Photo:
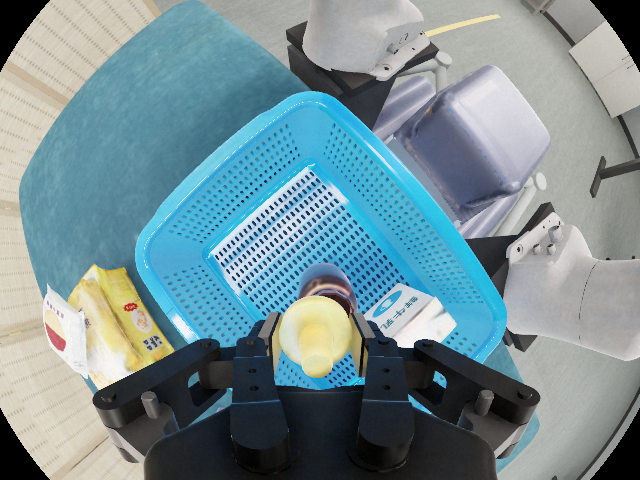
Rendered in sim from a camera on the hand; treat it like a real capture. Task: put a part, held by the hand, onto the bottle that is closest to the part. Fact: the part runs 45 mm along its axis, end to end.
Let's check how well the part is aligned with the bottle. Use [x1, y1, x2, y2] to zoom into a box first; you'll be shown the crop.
[250, 250, 390, 390]
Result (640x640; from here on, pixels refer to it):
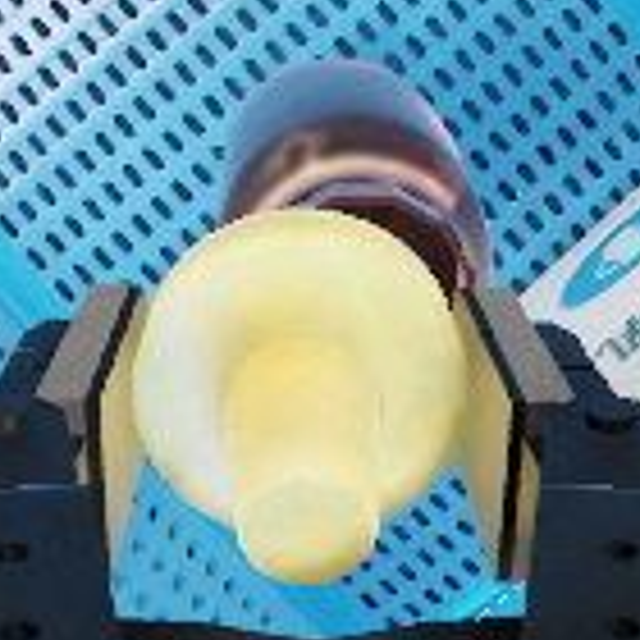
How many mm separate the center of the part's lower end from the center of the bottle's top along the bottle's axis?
Hard to tell from this far: probably 19 to 38 mm. A closer look would settle it.
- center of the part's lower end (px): (299, 355)
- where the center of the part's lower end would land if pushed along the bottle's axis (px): (300, 306)
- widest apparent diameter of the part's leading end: 309 px
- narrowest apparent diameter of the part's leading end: 278 px
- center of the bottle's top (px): (364, 303)
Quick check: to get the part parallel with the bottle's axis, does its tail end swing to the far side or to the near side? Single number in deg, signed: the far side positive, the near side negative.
-5
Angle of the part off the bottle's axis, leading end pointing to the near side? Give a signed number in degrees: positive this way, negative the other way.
5
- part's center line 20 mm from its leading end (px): (302, 422)
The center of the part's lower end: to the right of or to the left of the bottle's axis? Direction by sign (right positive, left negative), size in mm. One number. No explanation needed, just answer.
-10
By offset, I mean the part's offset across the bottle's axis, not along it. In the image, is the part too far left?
Yes
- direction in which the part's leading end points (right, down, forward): [-0.03, -0.05, 1.00]
